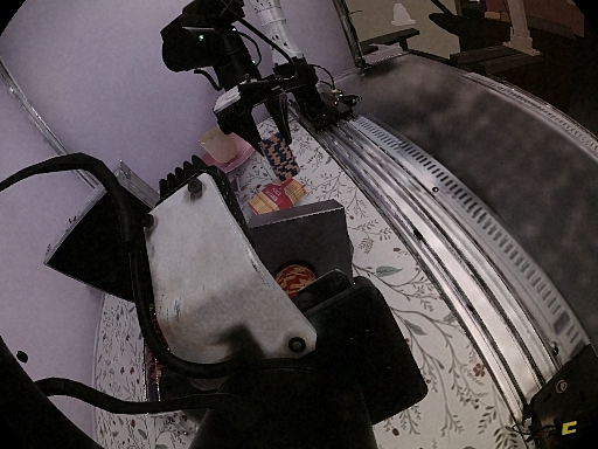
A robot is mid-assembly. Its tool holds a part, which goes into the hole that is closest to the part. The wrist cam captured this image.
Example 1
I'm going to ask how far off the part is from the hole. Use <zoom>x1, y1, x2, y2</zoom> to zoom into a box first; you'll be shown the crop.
<zoom>240, 220, 360, 340</zoom>
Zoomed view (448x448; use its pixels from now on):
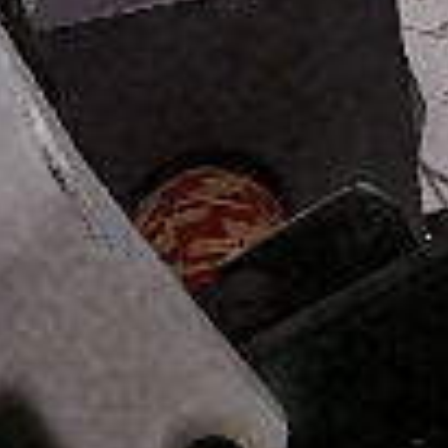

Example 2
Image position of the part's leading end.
(209, 240)

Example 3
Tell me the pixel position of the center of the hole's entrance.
(210, 227)

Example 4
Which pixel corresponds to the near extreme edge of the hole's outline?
(196, 150)

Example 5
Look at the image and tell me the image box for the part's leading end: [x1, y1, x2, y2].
[130, 167, 288, 308]

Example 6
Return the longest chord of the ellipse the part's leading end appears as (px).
158

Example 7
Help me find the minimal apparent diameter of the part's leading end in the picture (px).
140

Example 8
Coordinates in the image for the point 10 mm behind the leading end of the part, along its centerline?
(211, 258)

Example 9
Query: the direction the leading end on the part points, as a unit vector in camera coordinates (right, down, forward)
[-0.05, -0.20, 0.98]

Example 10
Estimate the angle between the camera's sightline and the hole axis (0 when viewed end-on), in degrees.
30

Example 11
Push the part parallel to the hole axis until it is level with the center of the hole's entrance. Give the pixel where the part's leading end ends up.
(206, 226)

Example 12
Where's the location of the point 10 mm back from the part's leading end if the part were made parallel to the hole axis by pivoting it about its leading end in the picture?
(213, 261)

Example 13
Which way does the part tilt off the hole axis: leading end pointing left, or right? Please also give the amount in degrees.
2° right
